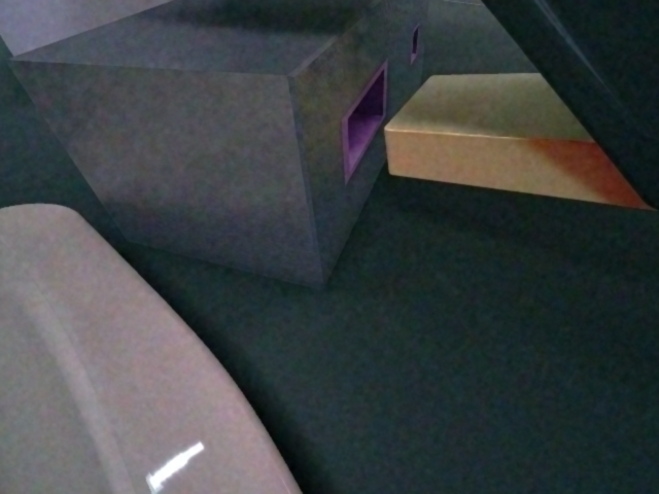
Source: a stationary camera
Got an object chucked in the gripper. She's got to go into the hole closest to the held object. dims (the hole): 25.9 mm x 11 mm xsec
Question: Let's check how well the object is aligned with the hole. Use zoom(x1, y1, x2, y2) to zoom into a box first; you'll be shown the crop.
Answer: zoom(300, 0, 610, 310)
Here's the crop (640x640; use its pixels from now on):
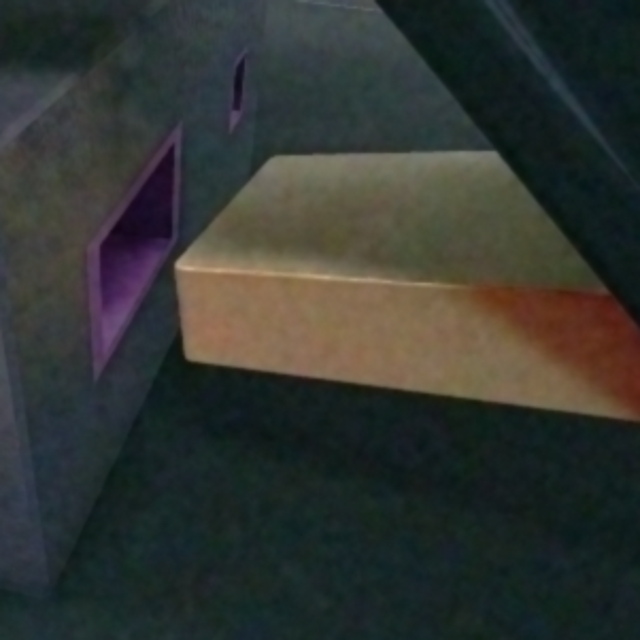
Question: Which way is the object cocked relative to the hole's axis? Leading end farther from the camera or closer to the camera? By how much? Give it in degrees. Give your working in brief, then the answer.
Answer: If it were straight, the object would be seen about 82° from end-on
It's seen about 68° from end-on
Its tail end leans 82 - 68 = 14° closer to the camera, so its leading end points farther from the camera
So: farther, 14°
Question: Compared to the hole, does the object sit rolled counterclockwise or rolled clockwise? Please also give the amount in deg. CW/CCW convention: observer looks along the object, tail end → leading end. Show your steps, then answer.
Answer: Across its leading end, its midline runs from [225, 205] to [231, 296]
Matched to the hole, that would run from [226, 204] to [230, 297]
So it's rolled about 2° counterclockwise
So: counterclockwise, 2°
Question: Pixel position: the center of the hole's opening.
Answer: [141, 242]
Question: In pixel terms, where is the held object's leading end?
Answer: [228, 253]
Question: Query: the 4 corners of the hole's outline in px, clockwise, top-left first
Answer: [174, 140], [171, 238], [103, 356], [98, 246]
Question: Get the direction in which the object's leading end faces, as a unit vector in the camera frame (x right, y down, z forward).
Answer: [-0.83, -0.23, 0.51]
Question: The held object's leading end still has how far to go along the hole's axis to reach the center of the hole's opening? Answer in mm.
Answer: 9.0 mm
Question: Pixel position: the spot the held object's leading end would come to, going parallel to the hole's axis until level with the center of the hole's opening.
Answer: [141, 245]
